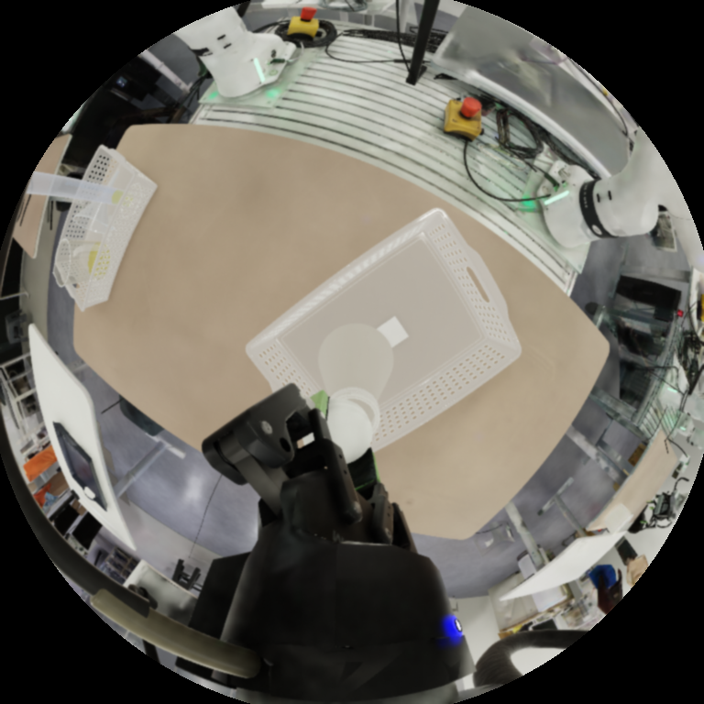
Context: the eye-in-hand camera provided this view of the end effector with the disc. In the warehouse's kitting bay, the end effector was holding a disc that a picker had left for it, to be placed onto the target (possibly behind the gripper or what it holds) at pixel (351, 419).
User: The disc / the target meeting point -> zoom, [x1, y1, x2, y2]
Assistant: [270, 350, 410, 490]
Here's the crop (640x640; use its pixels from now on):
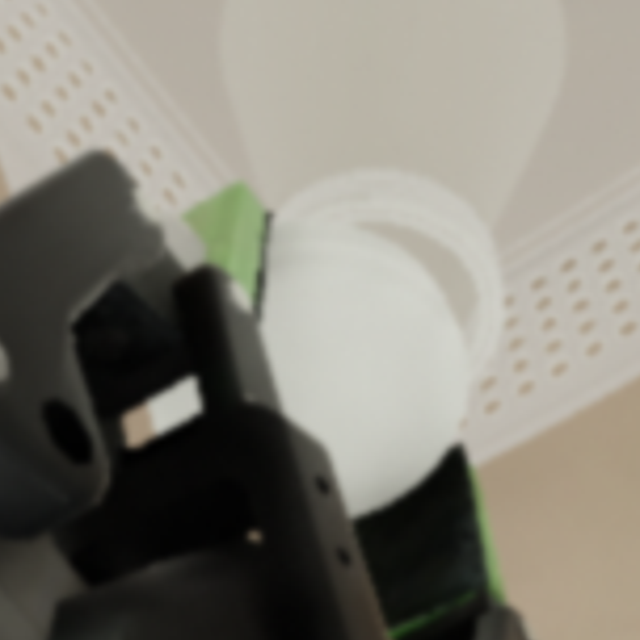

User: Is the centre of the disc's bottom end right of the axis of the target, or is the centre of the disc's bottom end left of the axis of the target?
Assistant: left

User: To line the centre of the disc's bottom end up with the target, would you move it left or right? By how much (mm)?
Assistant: right, 11.1 mm

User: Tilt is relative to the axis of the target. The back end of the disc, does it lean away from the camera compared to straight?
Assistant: No

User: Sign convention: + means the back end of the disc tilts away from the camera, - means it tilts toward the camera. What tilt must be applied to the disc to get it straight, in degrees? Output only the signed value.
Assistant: +7

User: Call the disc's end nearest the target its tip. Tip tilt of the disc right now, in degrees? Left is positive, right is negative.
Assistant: +9°

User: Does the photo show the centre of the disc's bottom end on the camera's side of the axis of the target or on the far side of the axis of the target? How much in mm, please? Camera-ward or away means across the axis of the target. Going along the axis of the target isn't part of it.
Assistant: far side, 5.6 mm

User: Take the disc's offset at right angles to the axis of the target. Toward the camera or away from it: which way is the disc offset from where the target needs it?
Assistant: Away

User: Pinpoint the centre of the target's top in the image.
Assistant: x=374, y=316

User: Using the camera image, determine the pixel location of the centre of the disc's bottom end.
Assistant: x=303, y=360

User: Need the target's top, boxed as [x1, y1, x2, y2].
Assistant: [244, 203, 503, 419]

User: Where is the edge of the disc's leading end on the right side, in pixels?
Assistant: x=454, y=366

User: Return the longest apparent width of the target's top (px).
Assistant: 260 px

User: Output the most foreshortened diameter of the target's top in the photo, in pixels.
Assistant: 216 px

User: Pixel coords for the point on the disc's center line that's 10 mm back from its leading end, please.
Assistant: x=308, y=388

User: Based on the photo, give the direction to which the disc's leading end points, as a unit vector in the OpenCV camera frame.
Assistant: [-0.14, -0.17, 0.98]

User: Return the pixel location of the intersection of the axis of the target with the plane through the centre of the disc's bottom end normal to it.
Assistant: x=372, y=341

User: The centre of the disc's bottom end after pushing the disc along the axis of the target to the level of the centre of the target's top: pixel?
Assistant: x=307, y=335
